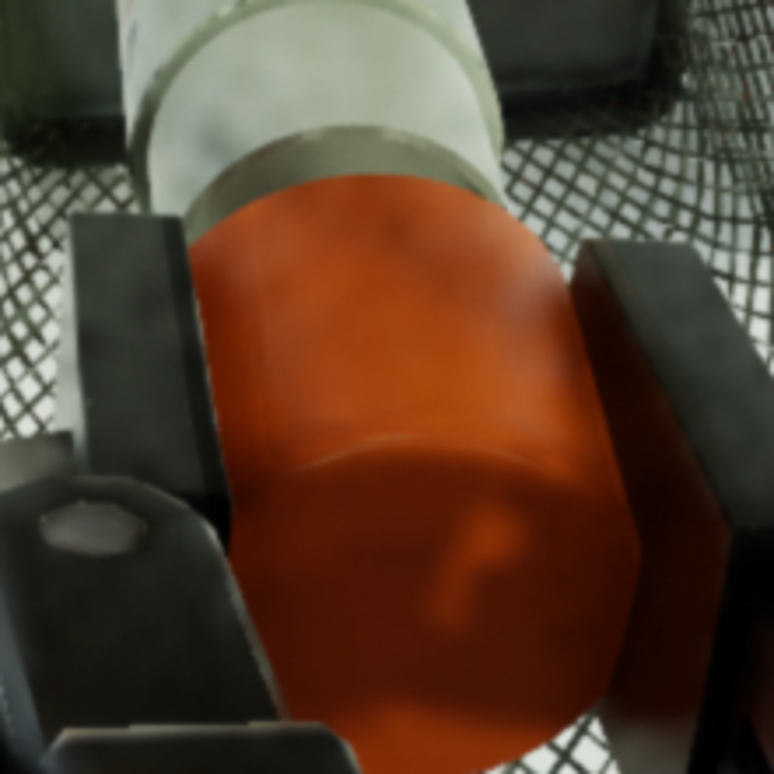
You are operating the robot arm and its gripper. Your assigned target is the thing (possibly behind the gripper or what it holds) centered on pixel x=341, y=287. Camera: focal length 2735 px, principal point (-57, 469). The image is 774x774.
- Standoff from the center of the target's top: 11.8 mm
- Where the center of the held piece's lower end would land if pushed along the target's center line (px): (337, 265)
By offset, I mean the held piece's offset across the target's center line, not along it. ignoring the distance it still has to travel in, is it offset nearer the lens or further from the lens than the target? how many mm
nearer the lens, 1.7 mm
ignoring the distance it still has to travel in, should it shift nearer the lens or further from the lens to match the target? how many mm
further from the lens, 1.7 mm
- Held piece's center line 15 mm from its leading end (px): (382, 509)
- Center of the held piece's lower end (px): (355, 357)
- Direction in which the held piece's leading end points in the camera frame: [0.01, -0.62, 0.78]
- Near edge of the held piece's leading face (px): (319, 176)
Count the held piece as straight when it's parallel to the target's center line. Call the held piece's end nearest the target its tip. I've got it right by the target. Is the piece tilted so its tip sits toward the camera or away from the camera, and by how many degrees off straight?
Tip toward the camera, 4.9°
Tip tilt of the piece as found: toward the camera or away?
As found, the tip is tilted 4.9° toward the camera.
